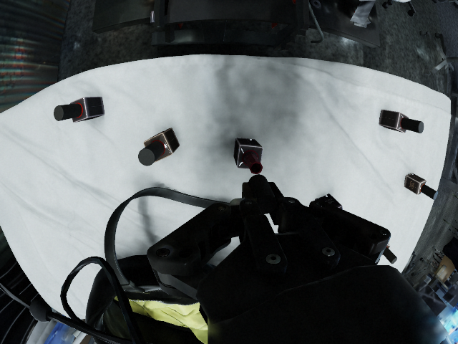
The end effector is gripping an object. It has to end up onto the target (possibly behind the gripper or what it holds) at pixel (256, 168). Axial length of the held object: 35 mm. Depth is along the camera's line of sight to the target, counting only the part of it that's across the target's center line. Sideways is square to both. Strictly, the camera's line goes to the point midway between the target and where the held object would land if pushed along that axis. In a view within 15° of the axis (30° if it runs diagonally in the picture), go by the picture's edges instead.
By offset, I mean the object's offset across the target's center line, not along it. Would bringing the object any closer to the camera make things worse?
No
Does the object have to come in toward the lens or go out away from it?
in
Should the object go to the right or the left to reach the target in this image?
The right
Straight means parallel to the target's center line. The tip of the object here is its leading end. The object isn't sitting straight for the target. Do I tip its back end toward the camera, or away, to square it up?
Toward
